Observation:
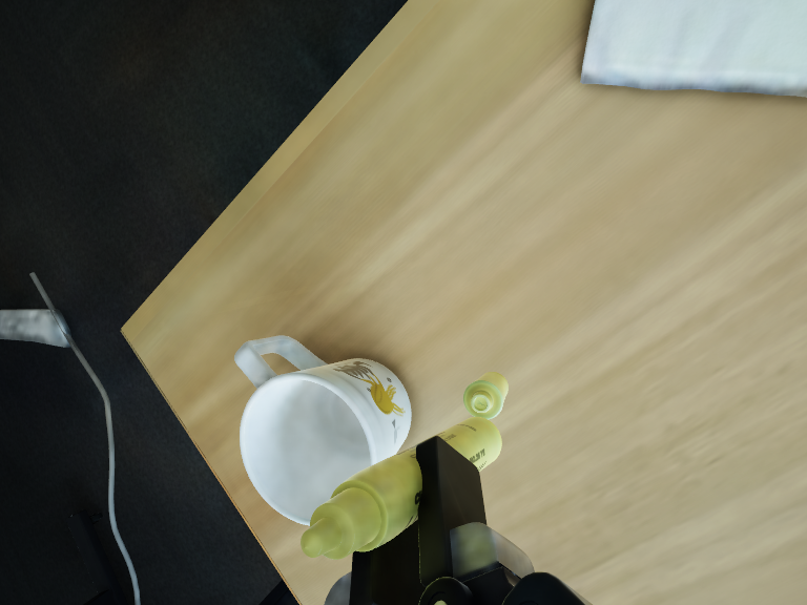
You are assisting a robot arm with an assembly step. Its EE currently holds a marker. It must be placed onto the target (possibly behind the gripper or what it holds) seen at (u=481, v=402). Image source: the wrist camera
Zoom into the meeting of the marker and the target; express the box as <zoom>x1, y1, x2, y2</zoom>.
<zoom>450, 380, 570, 500</zoom>
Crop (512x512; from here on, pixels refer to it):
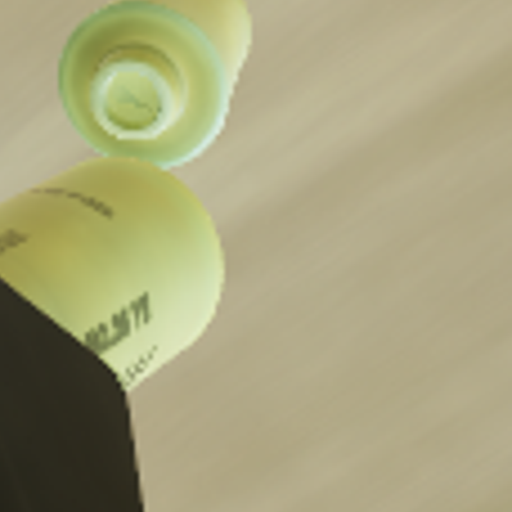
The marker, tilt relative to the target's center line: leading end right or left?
right
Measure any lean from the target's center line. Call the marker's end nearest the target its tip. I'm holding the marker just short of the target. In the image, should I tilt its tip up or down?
Up
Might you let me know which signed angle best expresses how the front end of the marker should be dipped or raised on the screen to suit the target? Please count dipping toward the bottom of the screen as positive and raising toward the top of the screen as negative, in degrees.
-9°
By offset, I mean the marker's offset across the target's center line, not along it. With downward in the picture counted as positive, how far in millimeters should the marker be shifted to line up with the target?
-4 mm
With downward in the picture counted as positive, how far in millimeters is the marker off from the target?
+4 mm
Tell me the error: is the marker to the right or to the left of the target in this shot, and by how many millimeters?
To the right, 7 millimeters
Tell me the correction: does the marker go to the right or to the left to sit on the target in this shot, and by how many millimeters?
To the left, 7 millimeters
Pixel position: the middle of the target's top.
(133, 95)
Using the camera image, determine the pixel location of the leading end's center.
(128, 255)
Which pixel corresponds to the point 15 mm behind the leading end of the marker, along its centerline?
(74, 288)
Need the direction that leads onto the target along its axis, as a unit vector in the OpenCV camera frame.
[0.36, -0.11, 0.93]
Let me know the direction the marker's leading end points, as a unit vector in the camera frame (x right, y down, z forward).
[0.44, 0.06, 0.90]
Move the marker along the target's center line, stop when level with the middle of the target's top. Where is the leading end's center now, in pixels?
(200, 138)
